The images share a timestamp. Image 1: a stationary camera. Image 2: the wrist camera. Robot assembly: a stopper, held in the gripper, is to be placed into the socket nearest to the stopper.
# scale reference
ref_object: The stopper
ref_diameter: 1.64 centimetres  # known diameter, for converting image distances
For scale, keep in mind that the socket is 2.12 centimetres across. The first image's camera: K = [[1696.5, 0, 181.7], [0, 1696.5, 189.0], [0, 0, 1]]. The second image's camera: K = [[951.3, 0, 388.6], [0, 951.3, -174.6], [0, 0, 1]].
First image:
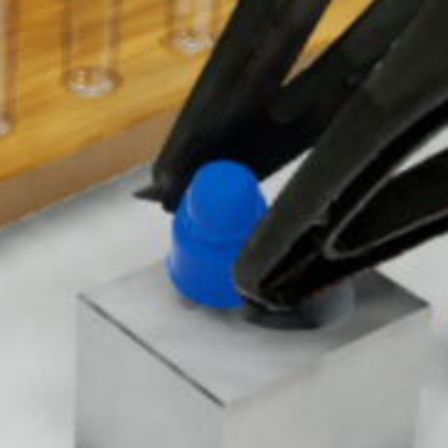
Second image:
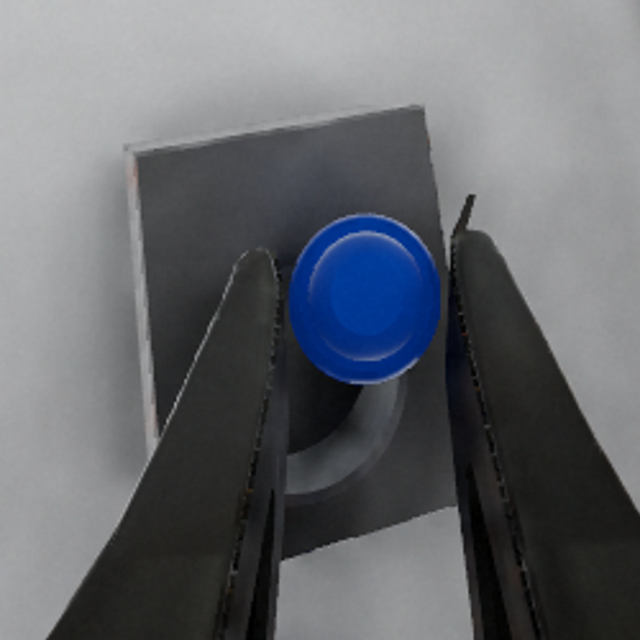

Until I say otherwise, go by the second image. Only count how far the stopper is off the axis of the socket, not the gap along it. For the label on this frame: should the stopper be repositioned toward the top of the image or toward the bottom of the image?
Bottom

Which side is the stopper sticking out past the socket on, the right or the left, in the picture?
right

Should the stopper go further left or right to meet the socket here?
left

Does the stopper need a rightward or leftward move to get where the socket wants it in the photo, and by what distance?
Leftward, 5.5 mm

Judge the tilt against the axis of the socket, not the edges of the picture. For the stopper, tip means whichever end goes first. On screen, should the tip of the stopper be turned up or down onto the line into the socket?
up

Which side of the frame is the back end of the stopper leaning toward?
Left

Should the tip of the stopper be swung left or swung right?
It should be swung left.
